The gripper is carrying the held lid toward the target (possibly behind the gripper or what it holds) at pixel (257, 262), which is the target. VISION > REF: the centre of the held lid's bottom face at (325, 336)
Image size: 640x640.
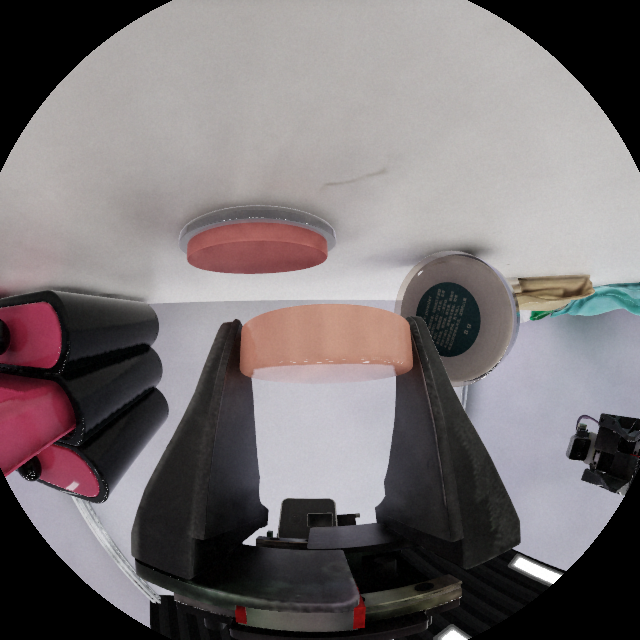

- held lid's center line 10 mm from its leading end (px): (326, 365)
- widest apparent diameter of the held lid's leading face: 168 px
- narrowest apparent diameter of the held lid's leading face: 50 px
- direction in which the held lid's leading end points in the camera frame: [-0.01, -0.94, 0.34]
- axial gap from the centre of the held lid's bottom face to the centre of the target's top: 26 mm
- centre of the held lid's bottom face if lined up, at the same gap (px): (258, 338)
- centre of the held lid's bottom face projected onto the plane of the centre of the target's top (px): (323, 259)
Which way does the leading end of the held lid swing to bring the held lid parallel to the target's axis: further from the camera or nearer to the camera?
nearer
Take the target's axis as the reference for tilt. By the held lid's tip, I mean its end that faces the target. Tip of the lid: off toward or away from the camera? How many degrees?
Away, 21°
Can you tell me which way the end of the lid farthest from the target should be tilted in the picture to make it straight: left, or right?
Right
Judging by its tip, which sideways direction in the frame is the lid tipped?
Right
